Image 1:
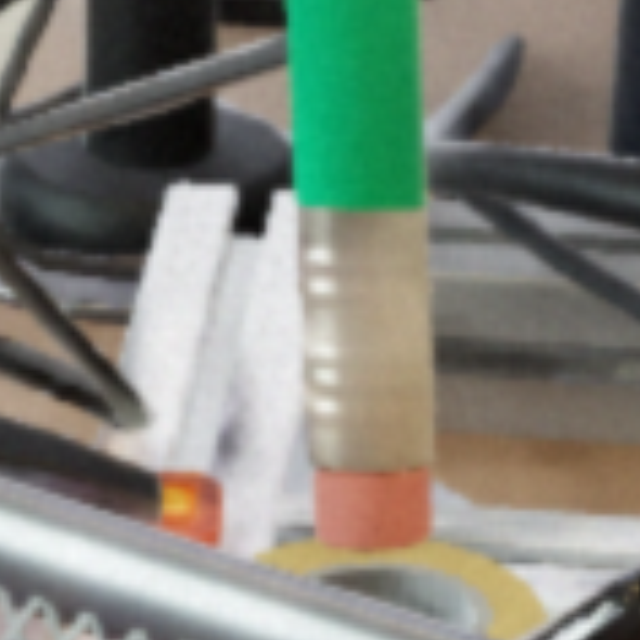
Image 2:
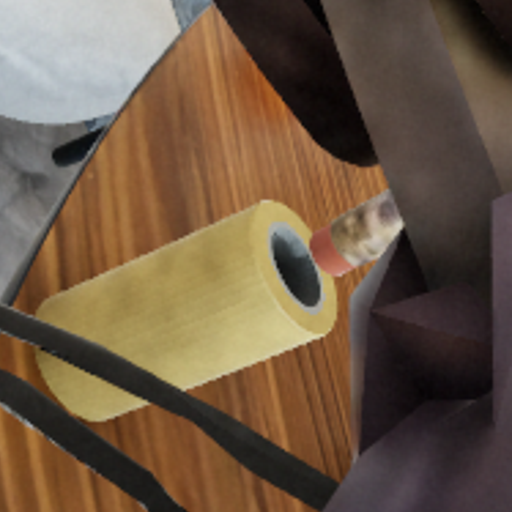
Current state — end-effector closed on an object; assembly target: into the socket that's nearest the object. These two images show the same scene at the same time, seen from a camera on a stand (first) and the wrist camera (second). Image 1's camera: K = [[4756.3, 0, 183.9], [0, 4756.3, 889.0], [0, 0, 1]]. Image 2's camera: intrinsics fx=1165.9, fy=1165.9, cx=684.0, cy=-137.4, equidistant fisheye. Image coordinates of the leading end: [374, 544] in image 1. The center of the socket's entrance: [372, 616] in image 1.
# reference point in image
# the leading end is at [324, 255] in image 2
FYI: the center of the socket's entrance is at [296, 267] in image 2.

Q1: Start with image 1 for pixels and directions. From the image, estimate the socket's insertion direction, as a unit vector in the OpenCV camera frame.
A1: [0.00, 0.84, 0.53]
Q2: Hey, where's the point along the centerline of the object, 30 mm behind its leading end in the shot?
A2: [361, 140]
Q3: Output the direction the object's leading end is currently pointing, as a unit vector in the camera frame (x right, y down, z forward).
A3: [0.04, 0.95, 0.32]
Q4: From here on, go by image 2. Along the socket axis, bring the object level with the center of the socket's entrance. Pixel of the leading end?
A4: [296, 267]
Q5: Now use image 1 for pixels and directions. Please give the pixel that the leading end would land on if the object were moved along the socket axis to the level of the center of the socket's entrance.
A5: [372, 617]
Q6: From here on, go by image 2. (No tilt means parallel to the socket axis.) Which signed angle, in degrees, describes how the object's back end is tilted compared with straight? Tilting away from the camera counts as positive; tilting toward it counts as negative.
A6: -13°
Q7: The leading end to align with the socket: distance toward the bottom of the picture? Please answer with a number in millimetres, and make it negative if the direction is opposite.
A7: -0.1
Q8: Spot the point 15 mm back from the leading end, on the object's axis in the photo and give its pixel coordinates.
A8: [383, 222]
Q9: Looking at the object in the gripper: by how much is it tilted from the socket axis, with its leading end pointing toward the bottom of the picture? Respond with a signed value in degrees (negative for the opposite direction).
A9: +4
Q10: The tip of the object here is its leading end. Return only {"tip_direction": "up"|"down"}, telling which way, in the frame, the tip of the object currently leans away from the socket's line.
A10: {"tip_direction": "down"}
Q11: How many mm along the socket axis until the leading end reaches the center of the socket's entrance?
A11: 6.1 mm
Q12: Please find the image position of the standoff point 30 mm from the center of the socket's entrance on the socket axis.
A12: [437, 204]
